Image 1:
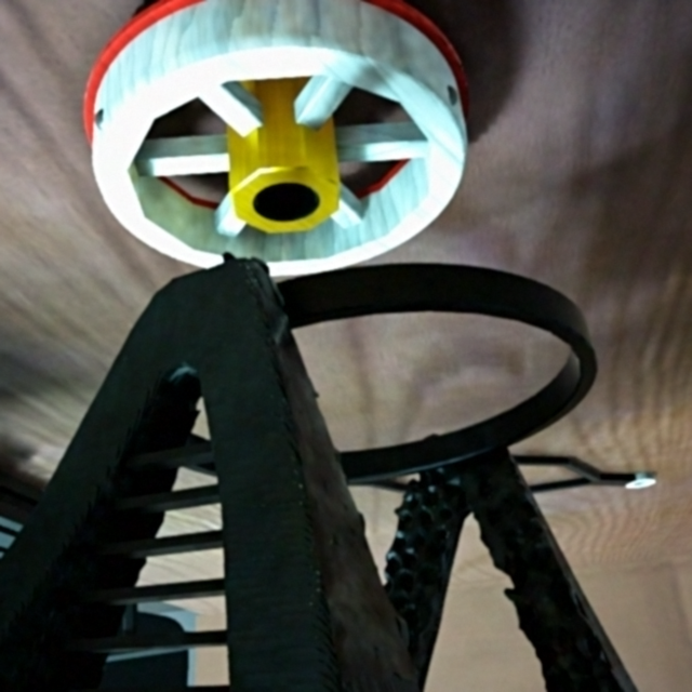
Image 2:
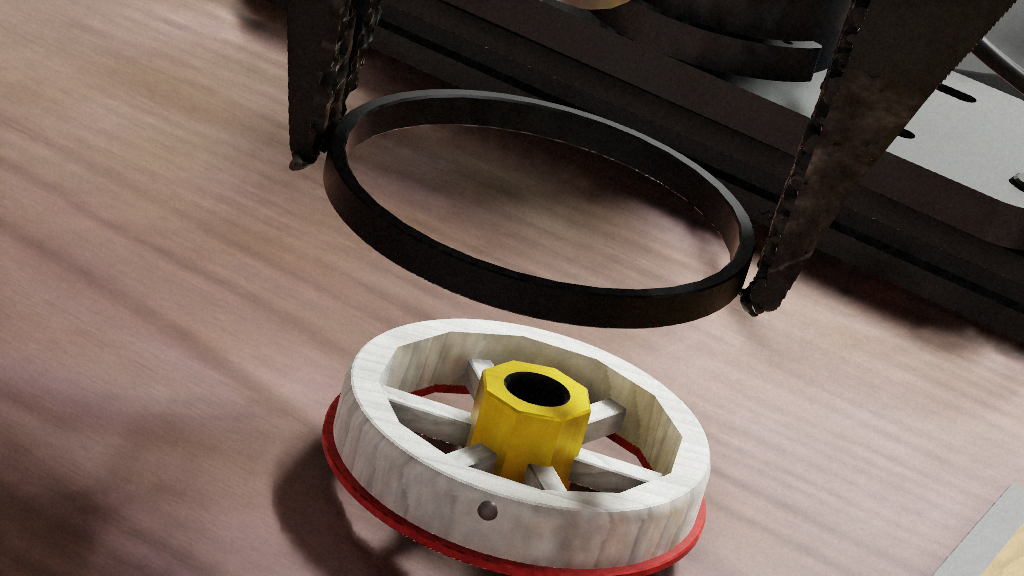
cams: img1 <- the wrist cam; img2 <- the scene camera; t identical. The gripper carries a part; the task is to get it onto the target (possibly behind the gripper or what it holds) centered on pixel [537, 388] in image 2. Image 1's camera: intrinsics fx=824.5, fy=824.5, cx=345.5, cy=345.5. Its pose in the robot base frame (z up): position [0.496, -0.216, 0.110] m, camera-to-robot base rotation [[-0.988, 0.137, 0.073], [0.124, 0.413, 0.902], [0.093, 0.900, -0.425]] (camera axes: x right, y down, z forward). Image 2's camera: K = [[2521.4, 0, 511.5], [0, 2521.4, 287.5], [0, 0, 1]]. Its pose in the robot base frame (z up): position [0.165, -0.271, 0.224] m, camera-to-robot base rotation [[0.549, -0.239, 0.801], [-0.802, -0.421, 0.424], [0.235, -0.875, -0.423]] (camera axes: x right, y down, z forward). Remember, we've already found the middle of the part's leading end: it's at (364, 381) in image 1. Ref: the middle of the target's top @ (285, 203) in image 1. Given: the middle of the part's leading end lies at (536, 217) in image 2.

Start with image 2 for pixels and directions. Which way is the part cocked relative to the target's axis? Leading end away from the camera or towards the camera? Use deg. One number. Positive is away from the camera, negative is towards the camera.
1.5

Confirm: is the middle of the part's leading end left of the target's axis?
Yes

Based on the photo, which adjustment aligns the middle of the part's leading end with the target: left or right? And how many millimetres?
7.8 mm right

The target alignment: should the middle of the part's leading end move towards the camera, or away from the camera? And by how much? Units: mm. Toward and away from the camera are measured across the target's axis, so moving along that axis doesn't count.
7.4 mm away

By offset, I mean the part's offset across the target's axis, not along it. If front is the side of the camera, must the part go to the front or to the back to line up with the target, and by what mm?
To the back, 7.4 mm.

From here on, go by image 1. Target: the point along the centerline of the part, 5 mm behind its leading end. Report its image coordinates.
(368, 409)

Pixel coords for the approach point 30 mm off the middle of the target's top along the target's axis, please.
(297, 357)

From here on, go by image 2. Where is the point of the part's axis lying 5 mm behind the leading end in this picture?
(543, 191)

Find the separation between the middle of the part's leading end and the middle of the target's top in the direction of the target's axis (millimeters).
34.3

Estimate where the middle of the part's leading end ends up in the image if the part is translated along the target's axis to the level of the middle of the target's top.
(488, 395)

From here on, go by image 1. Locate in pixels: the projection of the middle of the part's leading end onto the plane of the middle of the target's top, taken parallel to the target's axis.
(344, 206)
